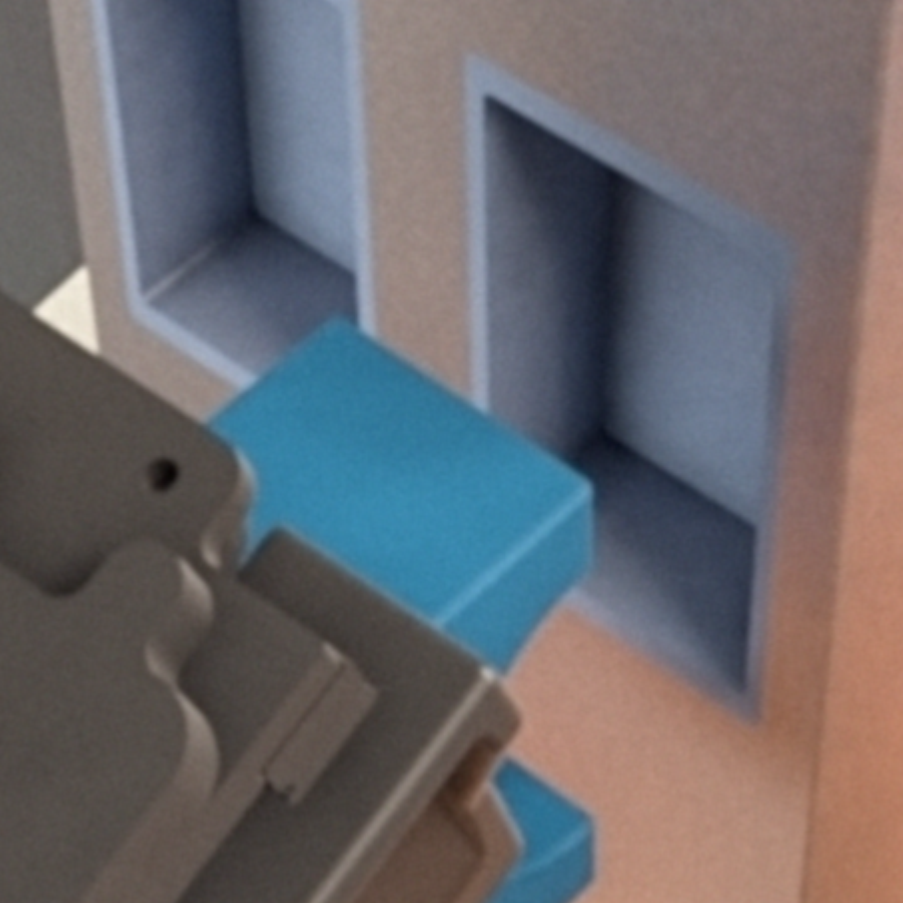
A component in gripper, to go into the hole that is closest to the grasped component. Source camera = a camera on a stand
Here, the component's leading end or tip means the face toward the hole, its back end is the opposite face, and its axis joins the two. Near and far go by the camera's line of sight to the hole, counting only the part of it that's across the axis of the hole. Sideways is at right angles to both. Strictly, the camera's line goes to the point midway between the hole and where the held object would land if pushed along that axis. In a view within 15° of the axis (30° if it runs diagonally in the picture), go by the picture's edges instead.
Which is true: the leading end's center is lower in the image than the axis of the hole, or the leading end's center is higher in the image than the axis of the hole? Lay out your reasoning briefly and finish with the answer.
Leading end at (473, 609), hole at (620, 408)
Gap along the axis ≈ 25.2 mm
Pushed straight in, it lands at (649, 450)
Its miss has a component of 50.2 px toward the bottom of the picture
Scale that way ≈ 10.61 px/mm
Offset = 50.2 / 10.61 = 4.7 mm
Answer: lower
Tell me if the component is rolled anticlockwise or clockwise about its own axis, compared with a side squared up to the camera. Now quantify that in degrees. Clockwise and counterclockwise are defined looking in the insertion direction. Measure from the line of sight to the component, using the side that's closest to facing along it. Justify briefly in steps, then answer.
Across its leading end, its midline runs from (353, 524) to (598, 697)
Square to the camera, that would run from (363, 485) to (583, 733)
So it's rolled about 29° anticlockwise
Answer: 29 deg anticlockwise
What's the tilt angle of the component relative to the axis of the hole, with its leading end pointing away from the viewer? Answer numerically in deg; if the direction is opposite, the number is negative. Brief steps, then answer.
Leading end at (473, 609)
10 mm back along its center line: (398, 676)
If it were straight, that would be at (399, 675)
The difference has a component of 1.6 px away from the viewer
At about 4.92 px/mm, that's 1.6 / 4.92 = 0.3 mm
Its back end leans asin(0.3 / 10) = 2° that way, so its leading end points toward the viewer
Answer: -2
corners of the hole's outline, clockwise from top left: (482, 89), (776, 261), (745, 699), (489, 531)
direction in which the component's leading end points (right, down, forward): [0.67, -0.57, 0.48]
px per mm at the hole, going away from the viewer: 5.6
